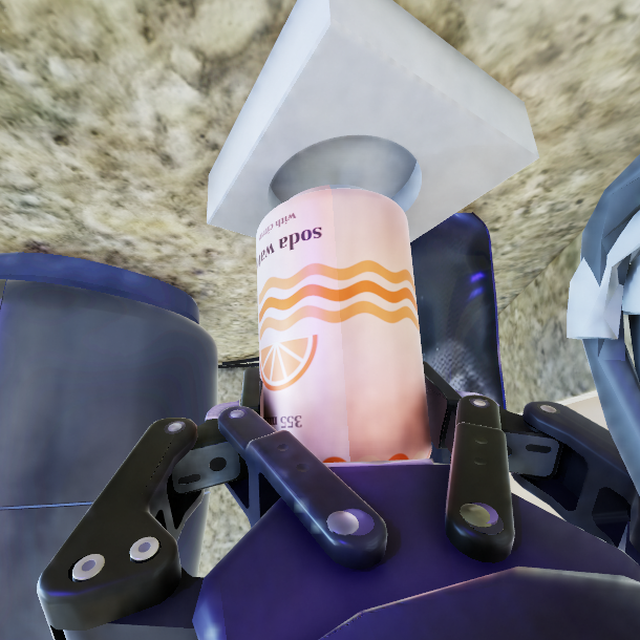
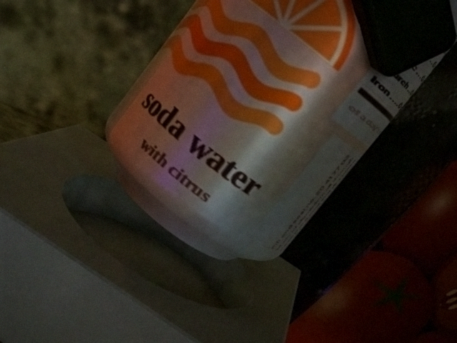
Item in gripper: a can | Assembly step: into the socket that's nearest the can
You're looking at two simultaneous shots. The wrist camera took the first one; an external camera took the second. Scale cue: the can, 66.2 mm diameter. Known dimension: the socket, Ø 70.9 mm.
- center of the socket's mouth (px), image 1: (342, 197)
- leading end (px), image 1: (328, 214)
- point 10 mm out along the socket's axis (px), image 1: (344, 215)
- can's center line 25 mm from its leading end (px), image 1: (332, 267)
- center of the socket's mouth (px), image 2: (161, 237)
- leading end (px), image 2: (175, 211)
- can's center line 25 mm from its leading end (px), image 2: (225, 148)
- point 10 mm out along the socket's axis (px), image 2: (177, 212)
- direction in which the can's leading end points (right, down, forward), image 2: [-0.61, 0.78, 0.15]
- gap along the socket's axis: 12.6 mm
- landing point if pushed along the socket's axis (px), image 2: (154, 244)
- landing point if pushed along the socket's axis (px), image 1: (327, 191)
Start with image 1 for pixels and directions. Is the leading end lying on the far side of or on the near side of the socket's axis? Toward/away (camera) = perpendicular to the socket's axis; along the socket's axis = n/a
near side
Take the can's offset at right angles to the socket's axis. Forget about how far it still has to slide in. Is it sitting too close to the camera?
Yes
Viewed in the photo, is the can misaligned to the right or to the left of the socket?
Left
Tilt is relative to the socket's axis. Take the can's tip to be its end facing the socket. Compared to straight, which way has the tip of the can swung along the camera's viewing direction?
Toward the camera
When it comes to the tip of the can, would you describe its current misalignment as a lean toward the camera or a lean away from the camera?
Toward
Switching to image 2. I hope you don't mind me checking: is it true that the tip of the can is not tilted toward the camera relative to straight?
No
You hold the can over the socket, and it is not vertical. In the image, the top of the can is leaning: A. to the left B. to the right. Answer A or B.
B
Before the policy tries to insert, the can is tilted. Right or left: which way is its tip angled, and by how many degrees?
Left, 6 degrees
